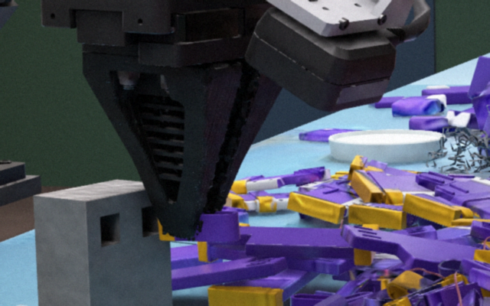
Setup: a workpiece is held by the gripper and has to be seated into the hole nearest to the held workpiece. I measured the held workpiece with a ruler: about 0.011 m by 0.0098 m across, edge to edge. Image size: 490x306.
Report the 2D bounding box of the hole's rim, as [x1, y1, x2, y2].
[141, 204, 160, 237]
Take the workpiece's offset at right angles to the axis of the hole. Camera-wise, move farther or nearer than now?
Nearer
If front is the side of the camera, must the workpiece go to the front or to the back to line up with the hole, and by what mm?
To the front, 2.7 mm.
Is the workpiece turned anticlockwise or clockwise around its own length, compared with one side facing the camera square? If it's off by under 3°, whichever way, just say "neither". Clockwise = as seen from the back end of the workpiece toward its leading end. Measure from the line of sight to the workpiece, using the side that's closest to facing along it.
Anticlockwise
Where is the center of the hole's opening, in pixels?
[151, 220]
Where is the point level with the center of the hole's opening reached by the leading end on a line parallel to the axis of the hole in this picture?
[155, 224]
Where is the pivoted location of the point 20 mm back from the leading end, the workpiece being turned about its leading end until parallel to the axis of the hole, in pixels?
[198, 229]
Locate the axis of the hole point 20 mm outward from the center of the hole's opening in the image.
[188, 225]
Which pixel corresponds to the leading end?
[161, 225]
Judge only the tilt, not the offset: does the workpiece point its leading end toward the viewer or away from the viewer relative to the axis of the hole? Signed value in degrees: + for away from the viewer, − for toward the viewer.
1
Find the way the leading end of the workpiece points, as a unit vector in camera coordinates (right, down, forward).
[-0.77, 0.01, 0.64]
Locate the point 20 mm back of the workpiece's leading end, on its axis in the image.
[198, 226]
